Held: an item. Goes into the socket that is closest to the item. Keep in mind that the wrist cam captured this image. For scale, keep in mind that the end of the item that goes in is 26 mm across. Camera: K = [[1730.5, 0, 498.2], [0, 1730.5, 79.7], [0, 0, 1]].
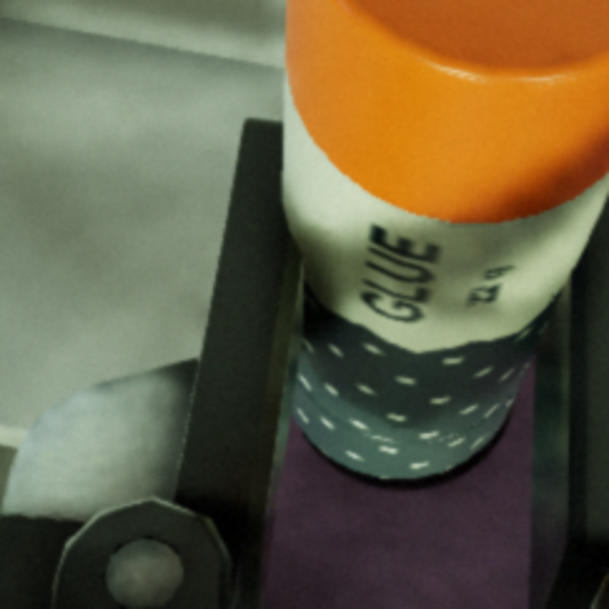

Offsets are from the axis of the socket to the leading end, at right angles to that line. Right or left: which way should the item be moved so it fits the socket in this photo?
right
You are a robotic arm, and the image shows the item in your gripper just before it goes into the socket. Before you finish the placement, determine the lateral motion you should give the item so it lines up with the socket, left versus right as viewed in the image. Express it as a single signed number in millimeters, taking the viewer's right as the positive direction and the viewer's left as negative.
+1 mm
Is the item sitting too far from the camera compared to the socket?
No
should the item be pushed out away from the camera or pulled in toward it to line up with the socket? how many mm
pushed out away from the camera, 4 mm
